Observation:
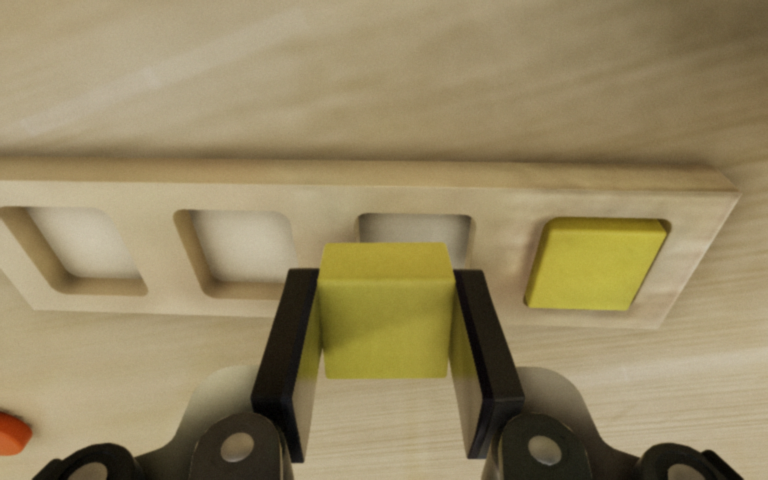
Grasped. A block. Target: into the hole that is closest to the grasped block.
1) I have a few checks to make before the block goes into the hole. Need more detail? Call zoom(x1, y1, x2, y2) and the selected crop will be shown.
zoom(240, 100, 560, 420)
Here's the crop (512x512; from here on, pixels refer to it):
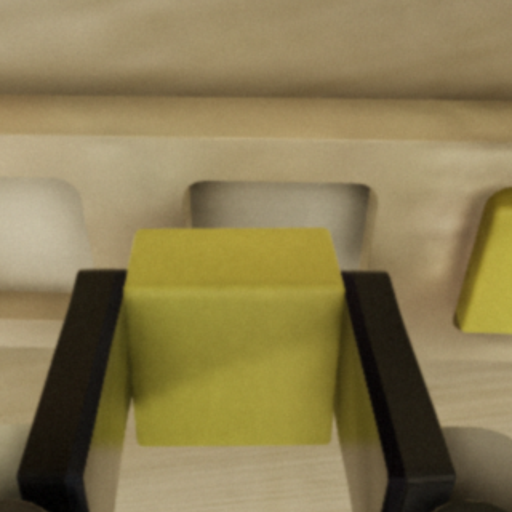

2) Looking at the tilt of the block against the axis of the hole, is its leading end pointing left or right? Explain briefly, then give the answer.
Leading end at (232, 304)
10 mm back along its center line: (233, 342)
If it were straight, that would be at (229, 350)
The difference has a component of 3.8 px right
At about 6.39 px/mm, that's 3.8 / 6.39 = 0.6 mm
Its back end leans asin(0.6 / 10) = 3° that way, so its leading end points left
Final answer: Left

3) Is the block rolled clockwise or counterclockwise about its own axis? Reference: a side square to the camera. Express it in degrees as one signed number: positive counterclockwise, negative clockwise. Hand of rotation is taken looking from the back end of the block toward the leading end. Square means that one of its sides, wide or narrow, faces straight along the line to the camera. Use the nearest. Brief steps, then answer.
Across its leading end, its midline runs from (141, 304) to (324, 303)
Square to the camera, that would run from (141, 305) to (324, 302)
So it's rolled about 1° clockwise
Final answer: -1

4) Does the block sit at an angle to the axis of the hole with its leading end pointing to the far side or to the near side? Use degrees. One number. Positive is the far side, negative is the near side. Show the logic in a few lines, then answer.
If it were straight, the block would be seen about 46° from end-on
It's seen about 36° from end-on
Its back end leans 46 - 36 = 10° to the near side, so its leading end points to the far side
Final answer: +10

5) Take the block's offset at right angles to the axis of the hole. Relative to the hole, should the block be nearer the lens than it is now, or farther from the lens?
Farther

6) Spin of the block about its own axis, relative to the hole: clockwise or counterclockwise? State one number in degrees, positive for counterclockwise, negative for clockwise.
-1

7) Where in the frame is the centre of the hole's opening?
(277, 261)

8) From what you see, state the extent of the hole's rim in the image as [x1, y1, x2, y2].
[180, 180, 380, 330]

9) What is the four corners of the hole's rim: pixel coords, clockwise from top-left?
(180, 180), (380, 183), (358, 330), (192, 325)

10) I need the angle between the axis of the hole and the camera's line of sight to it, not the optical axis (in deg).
43

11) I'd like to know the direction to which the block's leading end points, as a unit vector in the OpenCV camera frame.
[-0.01, -0.49, 0.87]

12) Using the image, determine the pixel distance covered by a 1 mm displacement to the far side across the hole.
4.0

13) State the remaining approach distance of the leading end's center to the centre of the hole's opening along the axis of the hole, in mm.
13.5 mm

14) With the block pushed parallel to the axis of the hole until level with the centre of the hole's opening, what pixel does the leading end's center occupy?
(236, 250)
